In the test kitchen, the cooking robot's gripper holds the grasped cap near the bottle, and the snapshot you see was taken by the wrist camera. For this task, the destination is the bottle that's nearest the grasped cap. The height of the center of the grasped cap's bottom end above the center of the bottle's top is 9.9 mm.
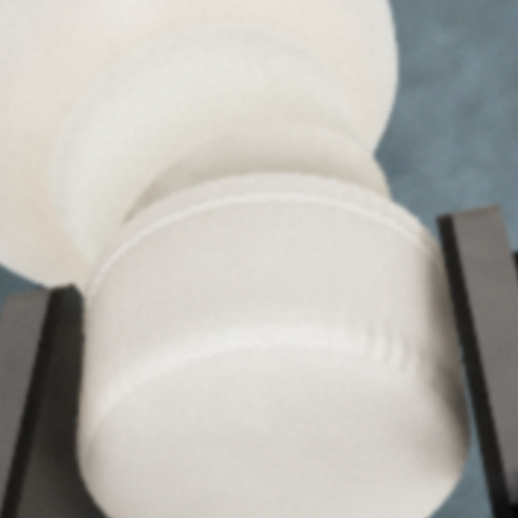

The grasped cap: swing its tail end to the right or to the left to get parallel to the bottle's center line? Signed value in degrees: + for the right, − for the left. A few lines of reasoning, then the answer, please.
Leading end at (270, 306)
20 mm back along its center line: (276, 460)
If it were straight, that would be at (340, 436)
The difference has a component of 68.0 px to the left
At about 10.31 px/mm, that's 68.0 / 10.31 = 6.6 mm
Its tail end leans asin(6.6 / 20) = 19° that way, so its leading end points to the right
=> +19
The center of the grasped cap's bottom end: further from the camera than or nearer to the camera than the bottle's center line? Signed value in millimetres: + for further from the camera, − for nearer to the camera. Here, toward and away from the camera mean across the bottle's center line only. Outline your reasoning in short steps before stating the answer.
Leading end at (270, 306), bottle at (255, 249)
Gap along the axis ≈ 9.9 mm
Pushed straight on, it lands at (241, 251)
Its miss has a component of 4.9 px nearer to the camera
Scale that way ≈ 6.32 px/mm
Offset = 4.9 / 6.32 = 0.8 mm
=> -0.8
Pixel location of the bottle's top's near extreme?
(198, 144)
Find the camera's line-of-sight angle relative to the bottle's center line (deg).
43
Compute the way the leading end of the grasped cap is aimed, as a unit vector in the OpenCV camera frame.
[-0.07, -0.66, 0.75]
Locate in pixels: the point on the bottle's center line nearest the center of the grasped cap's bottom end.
(285, 303)
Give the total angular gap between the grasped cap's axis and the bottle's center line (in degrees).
19
